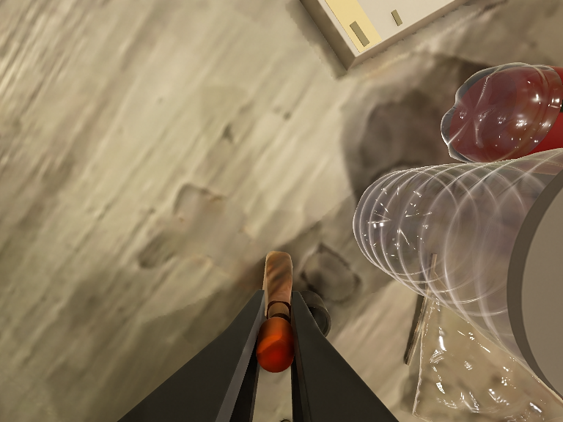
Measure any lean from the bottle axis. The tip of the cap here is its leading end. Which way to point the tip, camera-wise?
Toward the camera.

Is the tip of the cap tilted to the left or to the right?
The tip is tilted to the right.

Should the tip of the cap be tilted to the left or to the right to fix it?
The tip should be tilted to the left.

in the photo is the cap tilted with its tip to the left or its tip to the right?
right

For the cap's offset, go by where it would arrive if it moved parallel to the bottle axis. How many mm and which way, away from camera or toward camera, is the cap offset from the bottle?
3.3 mm toward the camera.

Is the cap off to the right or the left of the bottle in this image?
The left

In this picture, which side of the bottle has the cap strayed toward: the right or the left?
It has strayed toward the left.

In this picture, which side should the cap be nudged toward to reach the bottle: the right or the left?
It should be nudged toward the right.
